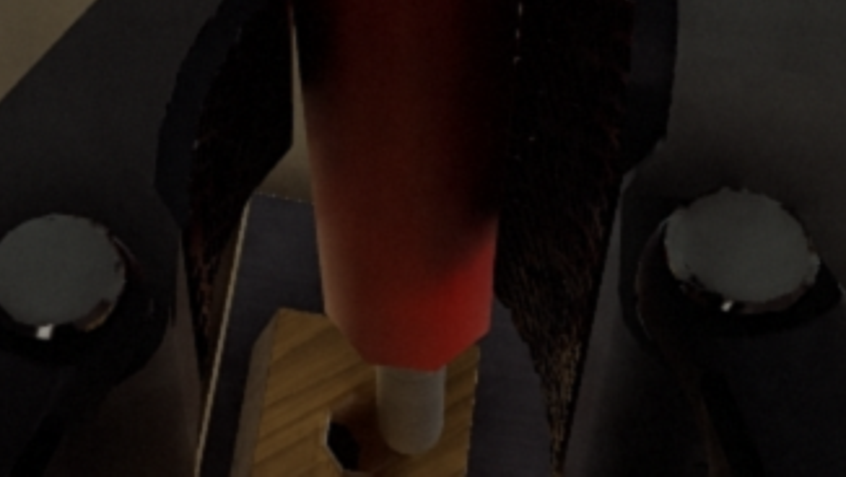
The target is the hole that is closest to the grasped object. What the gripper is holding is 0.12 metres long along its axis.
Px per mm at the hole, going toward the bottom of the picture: 7.5
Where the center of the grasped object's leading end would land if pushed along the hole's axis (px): (390, 434)

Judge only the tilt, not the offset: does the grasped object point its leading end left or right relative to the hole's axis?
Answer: Right

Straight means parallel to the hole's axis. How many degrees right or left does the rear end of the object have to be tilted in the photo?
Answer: 11° right.

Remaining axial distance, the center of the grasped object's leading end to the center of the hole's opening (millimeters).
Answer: Hard to tell when looking along the axis: roughly 11 to 34 mm. A side view would help.
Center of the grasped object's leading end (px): (410, 424)
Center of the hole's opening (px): (365, 433)
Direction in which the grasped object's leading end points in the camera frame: [0.03, 0.63, 0.78]

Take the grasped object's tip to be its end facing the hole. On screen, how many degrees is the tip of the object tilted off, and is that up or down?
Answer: 14°, down

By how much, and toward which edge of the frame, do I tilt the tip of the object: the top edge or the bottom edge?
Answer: 14° toward the top edge
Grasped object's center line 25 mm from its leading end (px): (410, 348)

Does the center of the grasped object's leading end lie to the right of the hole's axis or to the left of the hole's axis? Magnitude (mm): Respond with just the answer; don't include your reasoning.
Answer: 4 mm right

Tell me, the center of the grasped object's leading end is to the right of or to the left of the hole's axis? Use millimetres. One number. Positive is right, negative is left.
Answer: 4
